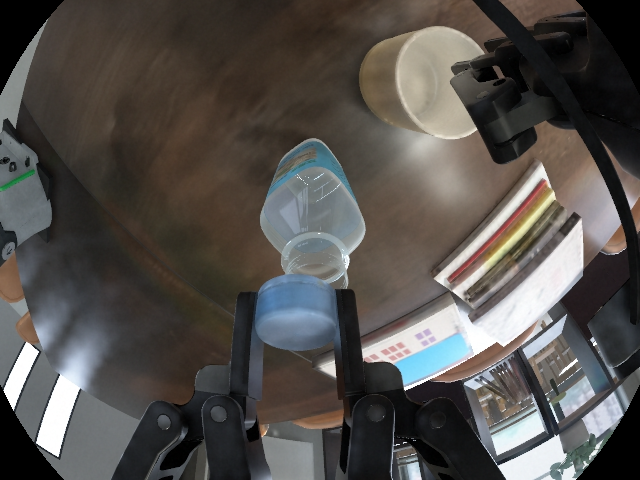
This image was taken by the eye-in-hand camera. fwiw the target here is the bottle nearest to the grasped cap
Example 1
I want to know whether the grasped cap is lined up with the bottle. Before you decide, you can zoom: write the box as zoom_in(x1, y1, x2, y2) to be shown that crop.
zoom_in(210, 220, 390, 400)
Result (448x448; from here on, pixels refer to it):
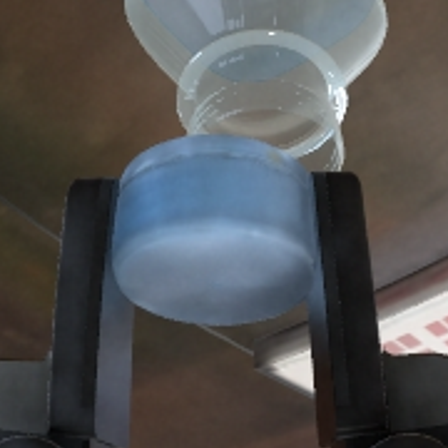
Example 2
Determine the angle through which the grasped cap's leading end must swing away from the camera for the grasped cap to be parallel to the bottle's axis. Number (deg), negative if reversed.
5
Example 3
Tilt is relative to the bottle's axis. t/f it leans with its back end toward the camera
false
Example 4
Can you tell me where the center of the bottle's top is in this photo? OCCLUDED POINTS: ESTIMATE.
[265, 164]
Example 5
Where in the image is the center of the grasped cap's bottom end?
[216, 197]
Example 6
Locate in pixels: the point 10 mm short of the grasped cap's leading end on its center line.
[215, 251]
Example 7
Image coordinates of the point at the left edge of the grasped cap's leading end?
[120, 196]
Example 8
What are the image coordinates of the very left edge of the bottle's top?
[184, 164]
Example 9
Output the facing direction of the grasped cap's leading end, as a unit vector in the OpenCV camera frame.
[-0.04, -0.63, 0.77]
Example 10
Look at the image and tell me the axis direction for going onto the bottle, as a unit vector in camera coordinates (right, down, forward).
[-0.05, -0.57, 0.82]
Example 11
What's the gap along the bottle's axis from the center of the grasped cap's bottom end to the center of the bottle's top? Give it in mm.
7.9 mm
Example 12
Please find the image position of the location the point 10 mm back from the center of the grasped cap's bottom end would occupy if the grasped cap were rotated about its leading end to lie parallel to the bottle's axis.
[215, 248]
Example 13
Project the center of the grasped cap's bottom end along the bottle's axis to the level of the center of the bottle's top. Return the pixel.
[217, 162]
